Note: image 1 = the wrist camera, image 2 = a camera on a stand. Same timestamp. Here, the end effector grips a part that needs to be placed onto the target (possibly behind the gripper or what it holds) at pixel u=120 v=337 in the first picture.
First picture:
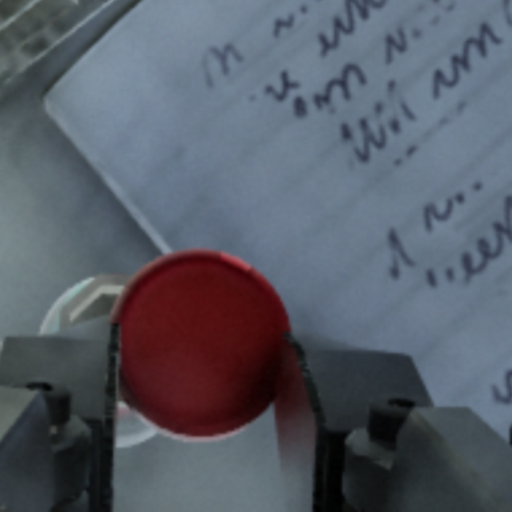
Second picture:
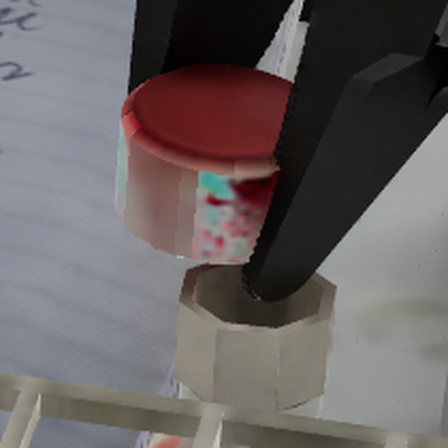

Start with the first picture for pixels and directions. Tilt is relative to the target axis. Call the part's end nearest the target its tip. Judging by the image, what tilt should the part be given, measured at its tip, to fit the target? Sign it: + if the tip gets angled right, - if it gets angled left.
-2°
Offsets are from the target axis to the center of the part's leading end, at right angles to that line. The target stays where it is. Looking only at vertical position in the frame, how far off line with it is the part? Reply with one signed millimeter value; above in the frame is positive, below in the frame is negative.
-2 mm
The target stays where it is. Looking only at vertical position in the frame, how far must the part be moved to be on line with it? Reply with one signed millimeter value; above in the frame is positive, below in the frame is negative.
+2 mm
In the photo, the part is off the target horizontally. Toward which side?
The right side
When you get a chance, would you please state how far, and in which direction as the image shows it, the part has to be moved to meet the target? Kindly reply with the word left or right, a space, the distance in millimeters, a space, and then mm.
left 10 mm
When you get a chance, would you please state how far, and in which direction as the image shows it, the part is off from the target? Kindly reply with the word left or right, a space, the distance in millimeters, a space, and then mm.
right 10 mm
